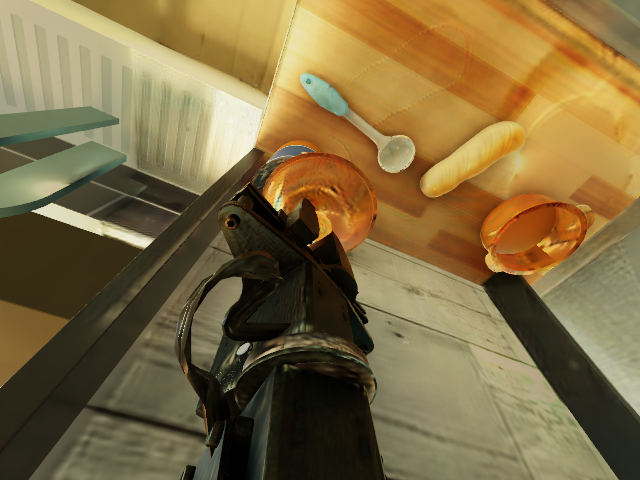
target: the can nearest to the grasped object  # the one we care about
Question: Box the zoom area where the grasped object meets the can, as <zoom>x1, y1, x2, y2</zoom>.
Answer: <zoom>200, 90, 440, 330</zoom>
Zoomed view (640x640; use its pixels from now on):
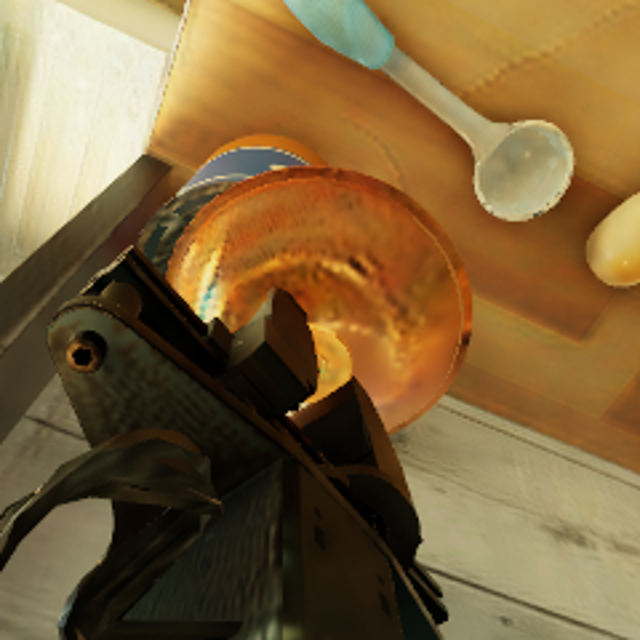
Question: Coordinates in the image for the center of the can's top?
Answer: [238, 293]
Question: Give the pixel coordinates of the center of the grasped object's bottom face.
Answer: [316, 323]
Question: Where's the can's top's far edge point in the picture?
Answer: [217, 383]
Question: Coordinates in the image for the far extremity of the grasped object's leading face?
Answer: [279, 441]
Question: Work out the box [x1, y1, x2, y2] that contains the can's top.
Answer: [130, 183, 345, 386]
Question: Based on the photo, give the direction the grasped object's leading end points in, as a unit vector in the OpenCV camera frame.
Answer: [0.08, -0.54, 0.84]
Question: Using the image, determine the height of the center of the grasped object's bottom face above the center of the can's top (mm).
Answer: 25.6
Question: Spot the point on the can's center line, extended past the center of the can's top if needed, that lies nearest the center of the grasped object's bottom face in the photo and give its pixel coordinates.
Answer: [223, 329]
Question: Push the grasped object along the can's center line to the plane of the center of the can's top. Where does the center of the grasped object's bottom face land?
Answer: [320, 287]
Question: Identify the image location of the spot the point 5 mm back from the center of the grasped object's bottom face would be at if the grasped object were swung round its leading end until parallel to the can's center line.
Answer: [315, 331]
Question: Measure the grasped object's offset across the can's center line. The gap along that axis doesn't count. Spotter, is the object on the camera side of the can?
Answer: Yes
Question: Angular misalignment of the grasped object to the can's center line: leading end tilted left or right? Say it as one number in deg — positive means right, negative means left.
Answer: 1
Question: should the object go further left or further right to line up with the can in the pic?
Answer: further left
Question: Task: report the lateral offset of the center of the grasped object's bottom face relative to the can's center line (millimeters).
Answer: 25.7
